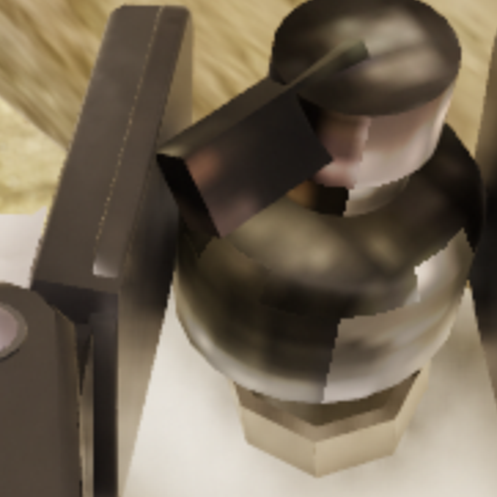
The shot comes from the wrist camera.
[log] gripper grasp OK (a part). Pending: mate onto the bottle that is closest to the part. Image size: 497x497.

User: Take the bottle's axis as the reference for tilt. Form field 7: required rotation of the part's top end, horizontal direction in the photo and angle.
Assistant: Left, 8.3°

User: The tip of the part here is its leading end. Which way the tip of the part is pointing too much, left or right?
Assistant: It points too much to the left.

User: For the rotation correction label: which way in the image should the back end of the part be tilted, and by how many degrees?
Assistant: Left, 8.3°

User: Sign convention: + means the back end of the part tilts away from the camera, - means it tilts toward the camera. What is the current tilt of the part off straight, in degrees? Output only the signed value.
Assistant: +8.8

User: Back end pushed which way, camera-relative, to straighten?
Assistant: Toward the camera.

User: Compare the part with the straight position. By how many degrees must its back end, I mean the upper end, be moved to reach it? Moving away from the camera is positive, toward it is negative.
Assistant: -8.8°
